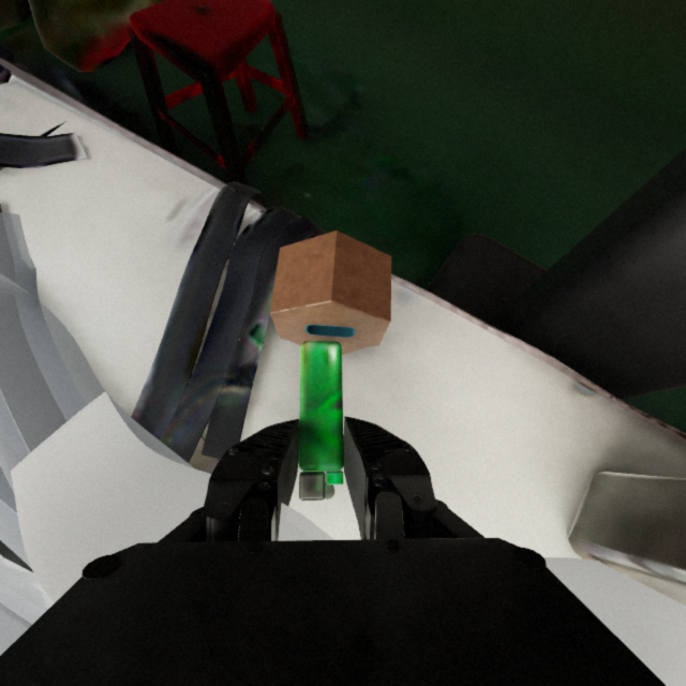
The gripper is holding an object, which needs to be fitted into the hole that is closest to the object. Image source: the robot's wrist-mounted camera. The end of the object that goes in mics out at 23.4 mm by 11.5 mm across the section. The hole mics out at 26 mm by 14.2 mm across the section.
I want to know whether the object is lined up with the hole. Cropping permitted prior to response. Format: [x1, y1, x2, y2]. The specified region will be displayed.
[170, 290, 410, 530]
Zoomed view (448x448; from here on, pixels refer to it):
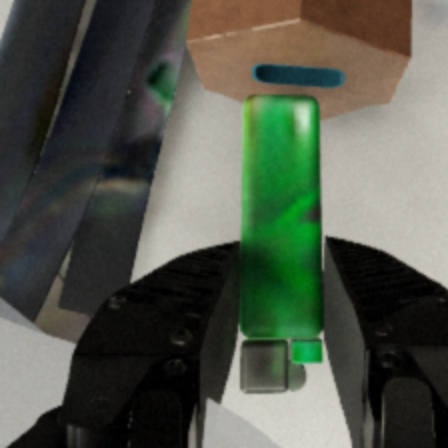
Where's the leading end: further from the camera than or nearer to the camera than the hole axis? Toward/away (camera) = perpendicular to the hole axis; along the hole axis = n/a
further
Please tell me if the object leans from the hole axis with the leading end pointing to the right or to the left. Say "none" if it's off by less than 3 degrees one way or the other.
left
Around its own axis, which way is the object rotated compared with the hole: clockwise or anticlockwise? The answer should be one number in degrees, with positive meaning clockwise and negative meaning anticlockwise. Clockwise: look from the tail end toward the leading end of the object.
3
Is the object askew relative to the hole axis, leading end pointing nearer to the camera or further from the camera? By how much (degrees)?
4 degrees nearer
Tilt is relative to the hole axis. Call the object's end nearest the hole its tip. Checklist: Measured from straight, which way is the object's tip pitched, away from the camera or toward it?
The tip is pitched 4° toward the camera.
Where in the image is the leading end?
(281, 96)
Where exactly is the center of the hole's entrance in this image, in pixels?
(298, 76)
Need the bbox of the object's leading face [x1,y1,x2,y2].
[246, 91, 316, 101]
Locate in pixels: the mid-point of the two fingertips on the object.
(281, 285)
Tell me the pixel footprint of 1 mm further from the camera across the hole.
1.3
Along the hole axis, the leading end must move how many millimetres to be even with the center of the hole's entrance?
6 mm
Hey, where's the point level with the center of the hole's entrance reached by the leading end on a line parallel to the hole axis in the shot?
(283, 78)
